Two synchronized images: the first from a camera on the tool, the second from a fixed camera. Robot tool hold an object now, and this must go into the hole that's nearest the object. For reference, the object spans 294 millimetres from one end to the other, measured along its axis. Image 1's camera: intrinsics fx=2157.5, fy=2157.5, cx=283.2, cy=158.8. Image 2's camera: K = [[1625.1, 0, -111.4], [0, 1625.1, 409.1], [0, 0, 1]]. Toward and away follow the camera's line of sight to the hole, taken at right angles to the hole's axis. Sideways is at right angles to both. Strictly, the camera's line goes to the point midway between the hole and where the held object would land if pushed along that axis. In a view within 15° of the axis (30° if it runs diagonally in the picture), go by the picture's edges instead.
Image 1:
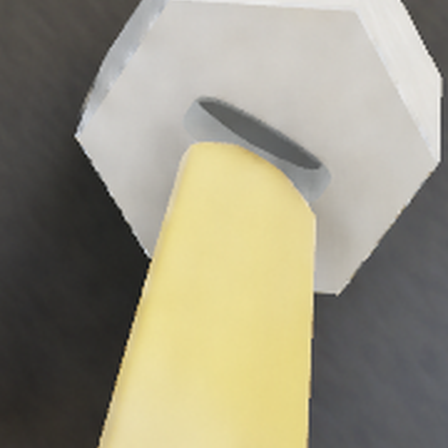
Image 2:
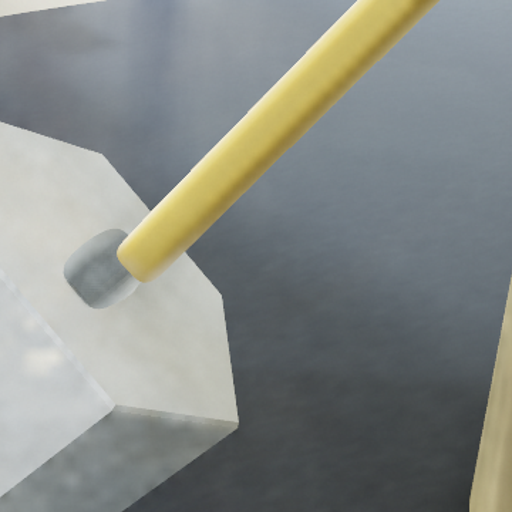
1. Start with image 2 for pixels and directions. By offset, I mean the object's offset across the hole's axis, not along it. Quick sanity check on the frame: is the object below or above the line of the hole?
Below

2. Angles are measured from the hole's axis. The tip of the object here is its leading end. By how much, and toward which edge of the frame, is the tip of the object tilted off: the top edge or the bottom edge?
3° toward the bottom edge
